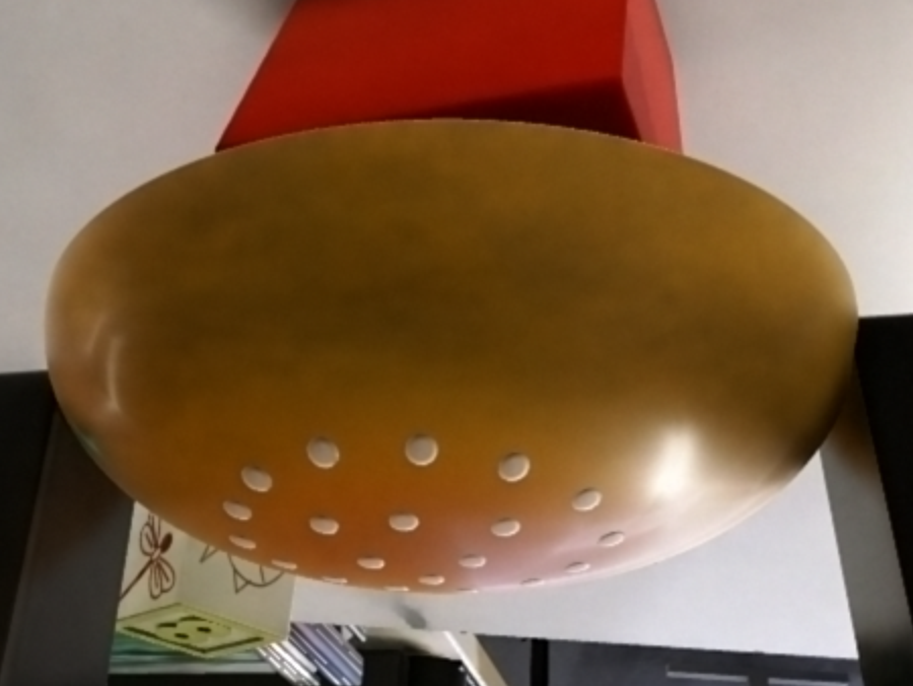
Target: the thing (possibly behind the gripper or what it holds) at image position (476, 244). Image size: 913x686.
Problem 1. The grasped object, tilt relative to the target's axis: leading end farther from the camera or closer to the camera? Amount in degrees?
3 degrees closer

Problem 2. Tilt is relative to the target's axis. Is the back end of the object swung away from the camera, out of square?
Yes

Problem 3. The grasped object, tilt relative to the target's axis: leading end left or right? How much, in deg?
3 degrees left

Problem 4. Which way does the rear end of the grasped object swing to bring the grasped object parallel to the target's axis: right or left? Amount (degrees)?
3 degrees left
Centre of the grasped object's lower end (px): (451, 352)
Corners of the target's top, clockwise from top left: (205, 153), (624, 78), (705, 321), (374, 359)
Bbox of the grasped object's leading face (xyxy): [50, 117, 852, 484]
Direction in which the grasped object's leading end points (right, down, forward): [0.00, -0.84, 0.54]
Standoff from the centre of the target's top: 12.9 mm
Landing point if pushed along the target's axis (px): (460, 240)
